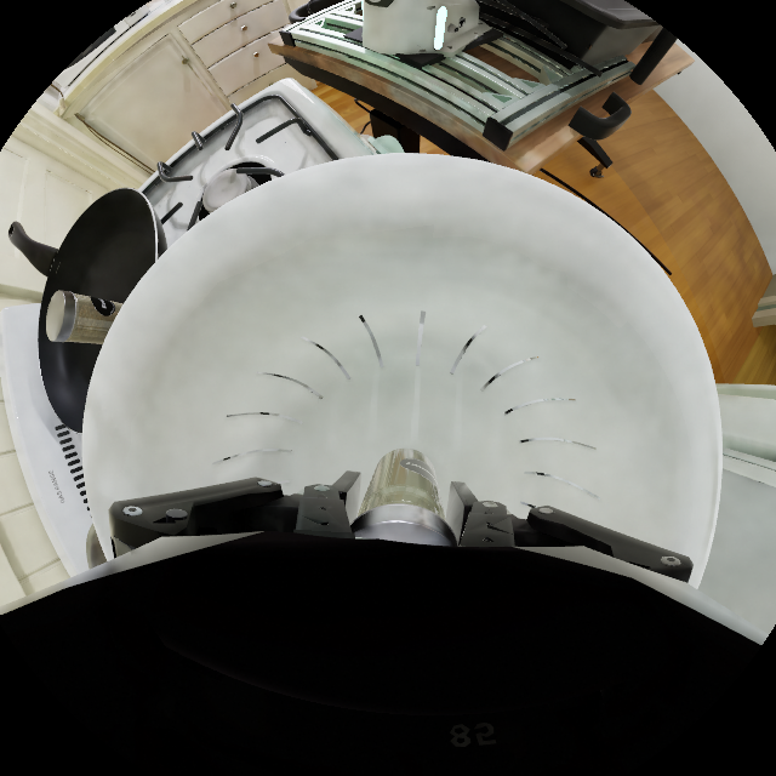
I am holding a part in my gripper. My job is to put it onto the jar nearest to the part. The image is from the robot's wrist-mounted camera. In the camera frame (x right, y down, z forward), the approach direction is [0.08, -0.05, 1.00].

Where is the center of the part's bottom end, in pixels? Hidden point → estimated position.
(399, 554)
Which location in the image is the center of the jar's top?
(399, 539)
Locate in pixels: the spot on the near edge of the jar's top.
(403, 500)
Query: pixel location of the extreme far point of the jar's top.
(396, 573)
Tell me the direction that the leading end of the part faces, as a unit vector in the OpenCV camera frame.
[0.06, -0.06, 1.00]
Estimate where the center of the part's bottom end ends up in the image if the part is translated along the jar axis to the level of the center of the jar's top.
(401, 531)
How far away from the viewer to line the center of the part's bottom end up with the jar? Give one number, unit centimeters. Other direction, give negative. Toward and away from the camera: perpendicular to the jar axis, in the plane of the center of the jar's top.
0.45
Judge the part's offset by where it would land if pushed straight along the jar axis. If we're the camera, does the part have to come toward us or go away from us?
away from us
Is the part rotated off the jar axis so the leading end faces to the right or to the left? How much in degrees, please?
1° left
